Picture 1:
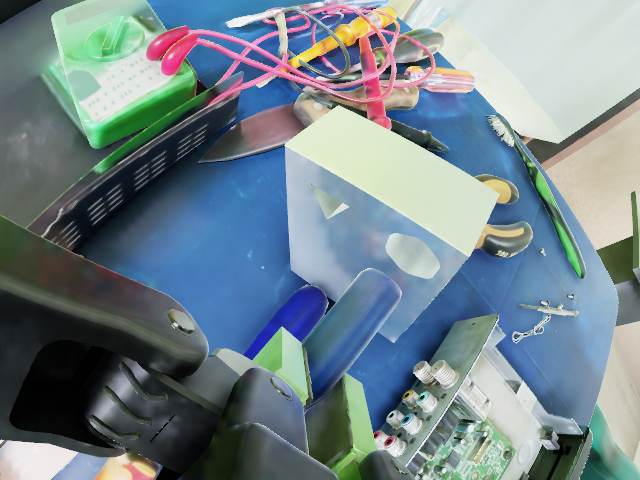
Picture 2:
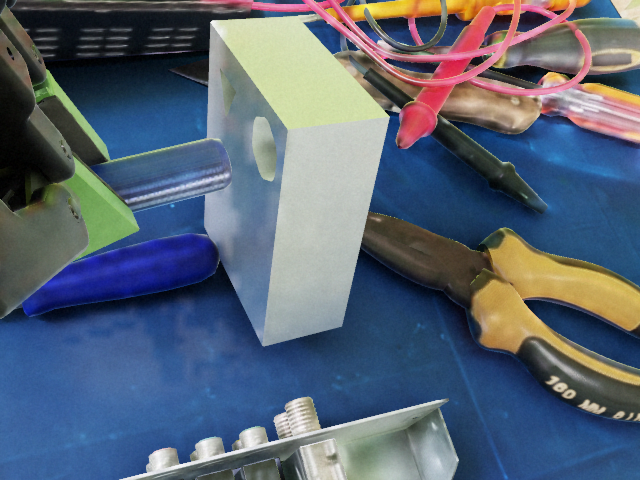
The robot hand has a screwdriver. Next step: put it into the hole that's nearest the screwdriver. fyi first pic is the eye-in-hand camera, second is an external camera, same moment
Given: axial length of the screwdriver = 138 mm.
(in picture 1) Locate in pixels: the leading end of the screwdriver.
[385, 280]

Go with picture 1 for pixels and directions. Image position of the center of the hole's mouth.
[411, 256]

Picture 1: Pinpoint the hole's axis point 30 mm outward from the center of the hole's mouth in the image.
[358, 330]

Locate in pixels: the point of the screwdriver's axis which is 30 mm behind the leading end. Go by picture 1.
[325, 357]

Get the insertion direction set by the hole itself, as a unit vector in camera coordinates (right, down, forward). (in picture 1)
[0.61, -0.65, 0.45]

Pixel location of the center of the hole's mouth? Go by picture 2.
[264, 148]

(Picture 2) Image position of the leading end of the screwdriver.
[227, 161]

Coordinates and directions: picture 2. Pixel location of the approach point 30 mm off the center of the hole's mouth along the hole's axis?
[160, 162]

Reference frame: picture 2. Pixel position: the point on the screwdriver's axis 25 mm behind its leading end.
[141, 181]

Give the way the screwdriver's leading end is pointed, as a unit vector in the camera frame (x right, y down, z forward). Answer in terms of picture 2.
[0.92, -0.27, 0.29]

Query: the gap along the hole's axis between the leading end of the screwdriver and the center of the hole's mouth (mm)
10 mm

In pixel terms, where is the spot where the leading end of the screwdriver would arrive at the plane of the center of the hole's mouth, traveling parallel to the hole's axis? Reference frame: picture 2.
[259, 156]

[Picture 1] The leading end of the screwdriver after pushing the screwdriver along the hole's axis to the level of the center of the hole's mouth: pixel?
[400, 259]

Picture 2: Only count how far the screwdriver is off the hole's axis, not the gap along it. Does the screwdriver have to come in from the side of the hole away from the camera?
Yes

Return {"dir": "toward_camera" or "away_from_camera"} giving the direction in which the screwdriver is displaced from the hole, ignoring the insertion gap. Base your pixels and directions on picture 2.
{"dir": "away_from_camera"}

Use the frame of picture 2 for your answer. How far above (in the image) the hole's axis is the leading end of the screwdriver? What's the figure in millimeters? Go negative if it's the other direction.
-2

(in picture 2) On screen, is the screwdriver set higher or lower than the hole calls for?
lower

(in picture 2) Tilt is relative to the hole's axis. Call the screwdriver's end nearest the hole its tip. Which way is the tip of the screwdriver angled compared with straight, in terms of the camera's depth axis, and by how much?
Toward the camera, 6°

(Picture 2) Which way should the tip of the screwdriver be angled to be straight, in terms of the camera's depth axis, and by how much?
Away from the camera, 6°
